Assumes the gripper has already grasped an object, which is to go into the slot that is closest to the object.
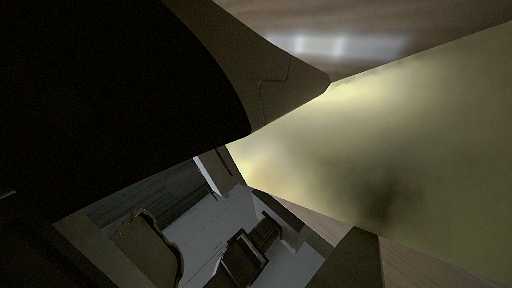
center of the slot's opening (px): (218, 153)
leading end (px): (232, 156)
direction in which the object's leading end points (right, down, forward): [-0.56, 0.02, 0.83]
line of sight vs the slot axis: 20.5°
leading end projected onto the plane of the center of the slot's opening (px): (213, 154)
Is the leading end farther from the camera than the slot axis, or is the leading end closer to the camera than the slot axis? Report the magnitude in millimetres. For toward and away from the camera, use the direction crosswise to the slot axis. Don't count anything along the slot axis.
closer, 6.4 mm
